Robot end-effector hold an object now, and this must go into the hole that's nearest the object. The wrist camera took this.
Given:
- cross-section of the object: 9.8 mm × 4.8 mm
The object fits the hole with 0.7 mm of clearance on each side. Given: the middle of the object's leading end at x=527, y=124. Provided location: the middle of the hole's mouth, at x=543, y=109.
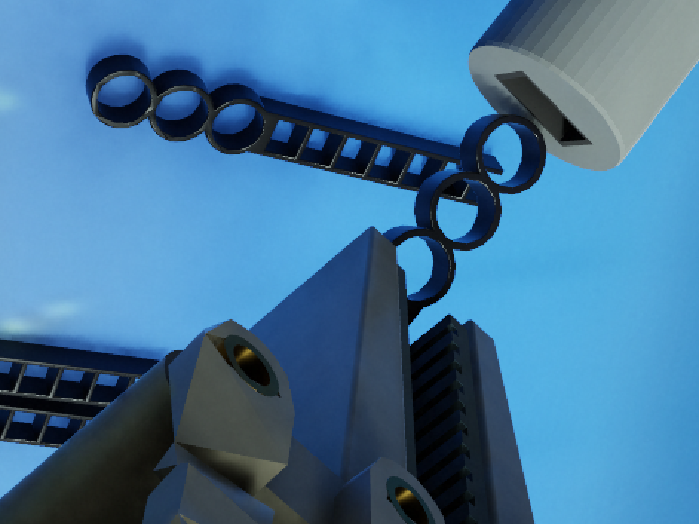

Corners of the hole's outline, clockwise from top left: x=500, y=79, x=525, y=76, x=586, y=139, x=559, y=141
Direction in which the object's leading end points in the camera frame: [0.63, -0.76, 0.17]
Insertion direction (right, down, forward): [0.60, -0.76, 0.25]
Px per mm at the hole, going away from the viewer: 3.1
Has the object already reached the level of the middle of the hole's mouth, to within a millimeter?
Yes
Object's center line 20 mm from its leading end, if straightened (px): x=431, y=246
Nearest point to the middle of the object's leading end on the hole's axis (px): x=539, y=114
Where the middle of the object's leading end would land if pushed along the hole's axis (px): x=530, y=119
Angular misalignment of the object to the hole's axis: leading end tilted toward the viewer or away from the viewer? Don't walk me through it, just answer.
Toward
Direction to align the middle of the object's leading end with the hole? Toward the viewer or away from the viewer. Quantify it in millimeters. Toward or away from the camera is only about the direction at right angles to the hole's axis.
Toward, 5.0 mm
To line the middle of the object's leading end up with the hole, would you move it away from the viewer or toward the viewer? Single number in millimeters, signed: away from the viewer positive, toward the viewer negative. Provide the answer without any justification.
-5.0
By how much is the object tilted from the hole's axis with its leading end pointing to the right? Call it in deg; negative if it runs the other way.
1
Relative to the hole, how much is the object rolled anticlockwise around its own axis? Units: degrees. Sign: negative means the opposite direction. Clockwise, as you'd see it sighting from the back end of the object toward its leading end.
-2
